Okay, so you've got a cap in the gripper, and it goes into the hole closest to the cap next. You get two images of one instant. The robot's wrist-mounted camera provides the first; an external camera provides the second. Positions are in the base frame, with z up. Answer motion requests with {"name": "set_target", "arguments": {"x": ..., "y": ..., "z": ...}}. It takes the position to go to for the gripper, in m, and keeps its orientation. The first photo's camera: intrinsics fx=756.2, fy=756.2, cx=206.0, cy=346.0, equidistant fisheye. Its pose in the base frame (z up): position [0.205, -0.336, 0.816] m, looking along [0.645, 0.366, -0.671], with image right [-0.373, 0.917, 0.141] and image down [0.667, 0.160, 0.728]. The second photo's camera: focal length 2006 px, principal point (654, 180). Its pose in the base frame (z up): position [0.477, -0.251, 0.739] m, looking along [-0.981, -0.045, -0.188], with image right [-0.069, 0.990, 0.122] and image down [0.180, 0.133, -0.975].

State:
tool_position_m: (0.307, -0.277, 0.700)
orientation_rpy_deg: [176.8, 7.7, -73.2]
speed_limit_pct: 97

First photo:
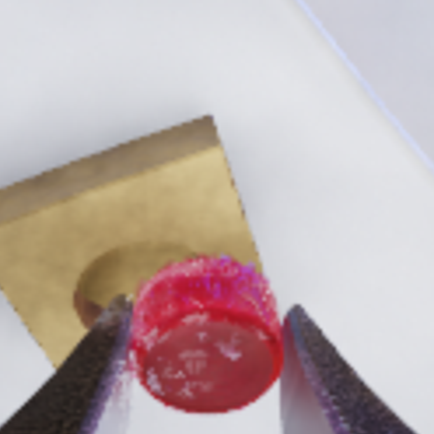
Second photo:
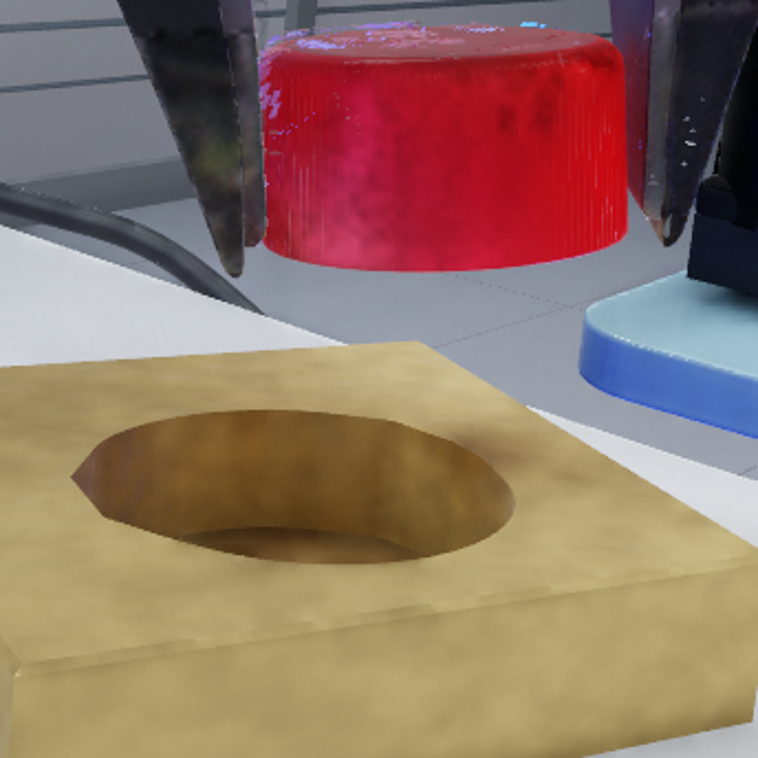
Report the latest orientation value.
[176.8, 7.7, -73.2]
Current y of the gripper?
-0.277 m
